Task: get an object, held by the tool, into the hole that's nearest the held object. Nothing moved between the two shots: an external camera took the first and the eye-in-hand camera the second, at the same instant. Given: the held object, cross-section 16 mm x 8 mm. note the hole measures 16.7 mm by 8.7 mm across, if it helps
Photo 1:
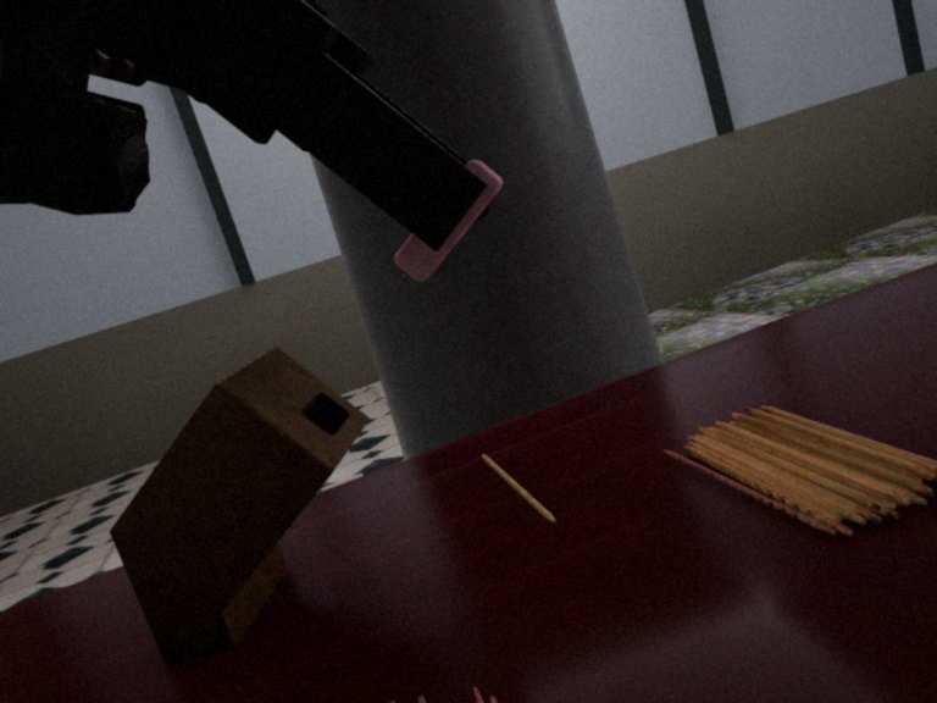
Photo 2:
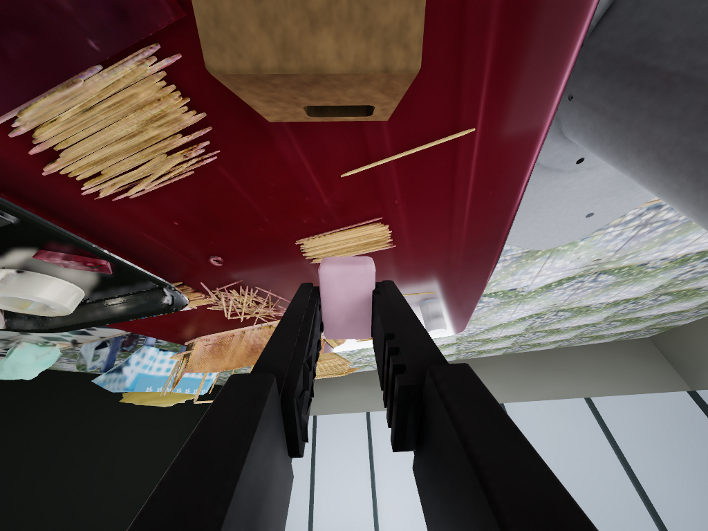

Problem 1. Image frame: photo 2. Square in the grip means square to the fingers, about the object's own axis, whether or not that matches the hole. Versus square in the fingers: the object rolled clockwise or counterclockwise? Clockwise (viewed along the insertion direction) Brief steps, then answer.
Across its leading end, its midline runs from (319, 259) to (374, 259)
Square in the fingers, that would run from (319, 260) to (374, 258)
So it's rolled about 2° counterclockwise
Final answer: Counterclockwise
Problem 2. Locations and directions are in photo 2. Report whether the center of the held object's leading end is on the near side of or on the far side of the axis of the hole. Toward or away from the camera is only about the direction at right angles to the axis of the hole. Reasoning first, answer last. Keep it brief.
Photo 2: leading end at (346, 259), hole at (339, 111)
Photo 1: leading end at (410, 269), hole at (326, 413)
Let g be the gap along the axis, d the offset away from photo 2's camera, and s the offset to the right in photo 2
s ≈ 0.6 mm
In photo 2 it looks 34.3 mm out along the axis: 0.97 g + 0.26 d = 34.3
In photo 1 it looks -4.4 mm across the axis (right is positive): 1.0 d + 0.05 s = -4.4
Solving: g = 36.5 mm, d = -4.4 mm
Final answer: Near side
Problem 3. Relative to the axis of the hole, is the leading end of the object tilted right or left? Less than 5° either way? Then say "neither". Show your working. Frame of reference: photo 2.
Leading end at (346, 259)
20 mm back along its center line: (348, 317)
If it were straight, that would be at (348, 318)
The difference has a component of 0.1 px left
At about 3.13 px/mm, that's 0.1 / 3.13 = 0.0 mm
Its back end leans asin(0.0 / 20) = 0° that way
Final answer: neither
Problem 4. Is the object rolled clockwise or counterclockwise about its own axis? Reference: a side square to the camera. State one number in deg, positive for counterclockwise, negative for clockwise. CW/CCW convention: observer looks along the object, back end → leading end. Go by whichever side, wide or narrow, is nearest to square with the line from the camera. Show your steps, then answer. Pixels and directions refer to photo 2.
Across its leading end, its midline runs from (319, 259) to (374, 259)
Square to the camera, that would run from (319, 260) to (374, 258)
So it's rolled about 2° counterclockwise
Final answer: 2
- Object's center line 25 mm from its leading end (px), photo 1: (487, 173)
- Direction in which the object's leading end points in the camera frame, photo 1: [-0.63, 0.74, 0.22]
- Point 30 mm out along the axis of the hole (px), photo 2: (343, 233)
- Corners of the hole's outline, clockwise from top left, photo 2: (301, 105), (375, 105), (371, 116), (308, 117)
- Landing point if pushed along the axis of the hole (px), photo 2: (342, 105)
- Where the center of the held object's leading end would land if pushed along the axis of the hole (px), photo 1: (311, 399)
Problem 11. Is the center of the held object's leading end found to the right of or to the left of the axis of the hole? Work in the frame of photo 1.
Left
